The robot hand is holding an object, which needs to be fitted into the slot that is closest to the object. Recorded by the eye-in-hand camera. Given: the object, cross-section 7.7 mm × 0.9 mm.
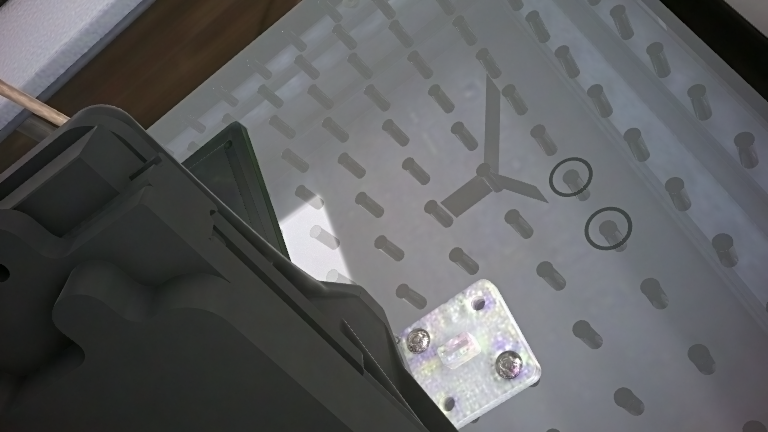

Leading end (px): (395, 344)
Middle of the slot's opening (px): (454, 347)
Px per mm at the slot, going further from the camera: 2.7
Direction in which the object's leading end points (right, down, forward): [0.52, 0.42, 0.74]

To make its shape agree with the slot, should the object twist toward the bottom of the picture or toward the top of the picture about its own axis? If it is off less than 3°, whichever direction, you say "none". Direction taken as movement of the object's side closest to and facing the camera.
Up

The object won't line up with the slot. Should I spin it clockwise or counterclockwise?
Spin it 16° counterclockwise.

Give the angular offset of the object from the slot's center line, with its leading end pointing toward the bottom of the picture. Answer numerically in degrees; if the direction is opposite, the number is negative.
1
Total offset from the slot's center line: 8.1 mm
